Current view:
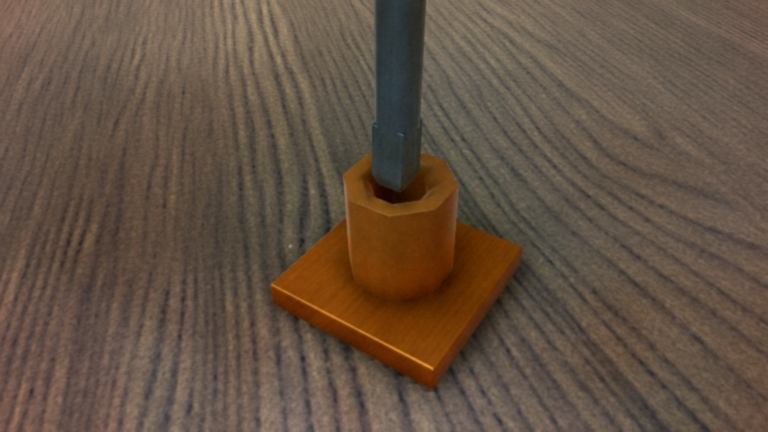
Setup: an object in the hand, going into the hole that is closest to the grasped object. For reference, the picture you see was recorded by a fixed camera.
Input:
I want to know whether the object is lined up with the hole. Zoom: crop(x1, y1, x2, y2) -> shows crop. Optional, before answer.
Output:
crop(290, 60, 520, 290)
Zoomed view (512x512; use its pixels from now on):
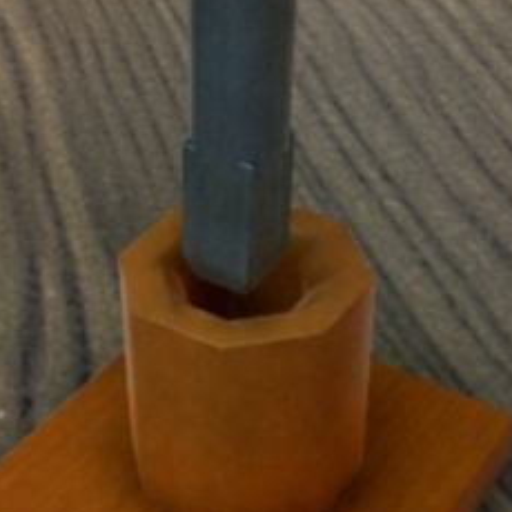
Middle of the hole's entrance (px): [244, 265]
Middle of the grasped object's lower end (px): [236, 272]
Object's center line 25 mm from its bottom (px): [240, 50]
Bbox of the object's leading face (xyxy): [188, 245, 282, 301]
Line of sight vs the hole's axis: 54°
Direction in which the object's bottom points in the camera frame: [0.00, 0.77, 0.64]
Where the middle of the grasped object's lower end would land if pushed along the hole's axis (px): [236, 297]
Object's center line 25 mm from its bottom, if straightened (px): [234, 49]
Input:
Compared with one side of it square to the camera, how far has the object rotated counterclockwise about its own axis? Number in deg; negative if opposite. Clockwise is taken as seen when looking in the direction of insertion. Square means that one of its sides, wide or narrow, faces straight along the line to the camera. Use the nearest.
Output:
-31
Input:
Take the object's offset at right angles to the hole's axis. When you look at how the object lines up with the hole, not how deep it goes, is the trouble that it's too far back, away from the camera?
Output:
No
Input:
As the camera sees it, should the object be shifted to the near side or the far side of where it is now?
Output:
the far side
